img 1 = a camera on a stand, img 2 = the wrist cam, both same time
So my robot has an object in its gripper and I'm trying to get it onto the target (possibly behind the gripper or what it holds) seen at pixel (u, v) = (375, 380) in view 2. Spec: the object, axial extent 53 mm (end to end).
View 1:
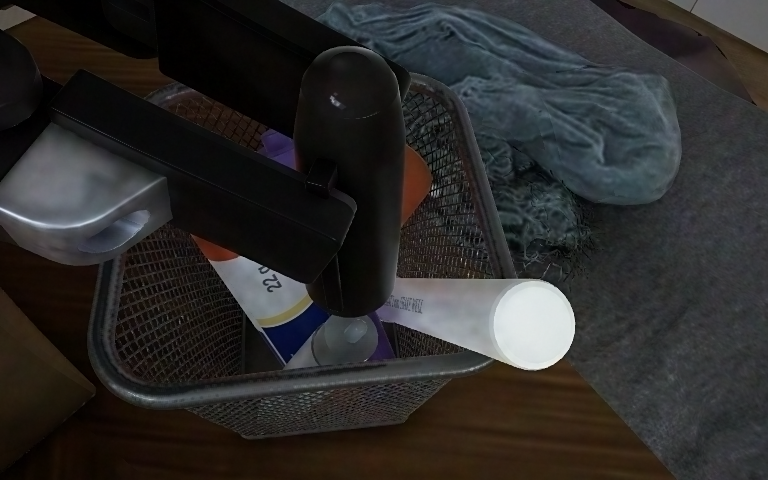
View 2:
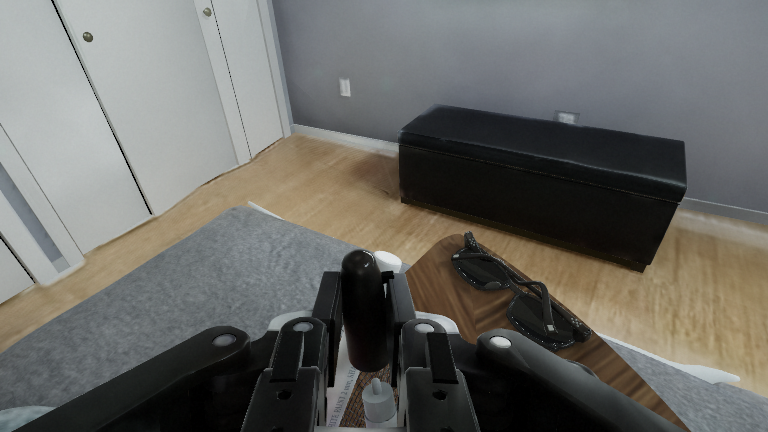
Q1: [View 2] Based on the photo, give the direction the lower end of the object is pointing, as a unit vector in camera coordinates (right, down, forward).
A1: [0.06, 0.83, 0.55]
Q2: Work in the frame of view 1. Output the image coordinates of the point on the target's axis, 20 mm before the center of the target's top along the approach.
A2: [359, 283]
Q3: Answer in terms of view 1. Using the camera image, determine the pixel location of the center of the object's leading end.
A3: [350, 276]
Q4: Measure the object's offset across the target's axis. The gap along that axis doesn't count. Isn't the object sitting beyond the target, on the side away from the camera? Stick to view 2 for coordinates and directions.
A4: No
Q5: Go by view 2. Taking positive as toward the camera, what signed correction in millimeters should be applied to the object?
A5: -2 mm
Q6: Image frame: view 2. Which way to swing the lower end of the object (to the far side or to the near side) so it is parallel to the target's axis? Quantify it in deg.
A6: 0°
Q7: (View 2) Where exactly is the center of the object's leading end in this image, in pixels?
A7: [370, 353]
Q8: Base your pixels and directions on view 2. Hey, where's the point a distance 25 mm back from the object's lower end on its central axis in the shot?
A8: [365, 311]
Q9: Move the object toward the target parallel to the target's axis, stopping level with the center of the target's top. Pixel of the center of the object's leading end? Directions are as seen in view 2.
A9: [375, 384]
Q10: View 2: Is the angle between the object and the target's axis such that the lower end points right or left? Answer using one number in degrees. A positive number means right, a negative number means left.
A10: -1
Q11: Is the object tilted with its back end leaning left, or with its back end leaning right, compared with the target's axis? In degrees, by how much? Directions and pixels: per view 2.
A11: 1° right
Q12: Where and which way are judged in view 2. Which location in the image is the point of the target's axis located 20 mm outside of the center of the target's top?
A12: [370, 352]
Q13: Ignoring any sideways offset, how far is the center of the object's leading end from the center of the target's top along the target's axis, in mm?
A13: 22 mm
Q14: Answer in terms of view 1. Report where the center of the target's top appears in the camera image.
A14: [358, 324]
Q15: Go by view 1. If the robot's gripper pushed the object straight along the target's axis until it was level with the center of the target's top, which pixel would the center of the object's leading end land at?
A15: [350, 323]
